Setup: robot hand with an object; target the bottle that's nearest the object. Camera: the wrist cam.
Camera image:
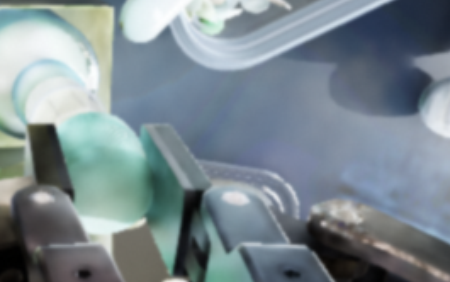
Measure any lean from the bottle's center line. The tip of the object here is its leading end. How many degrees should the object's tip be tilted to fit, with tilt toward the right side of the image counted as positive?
-5.8°
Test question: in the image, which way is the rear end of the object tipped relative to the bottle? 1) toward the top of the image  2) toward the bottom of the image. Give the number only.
2
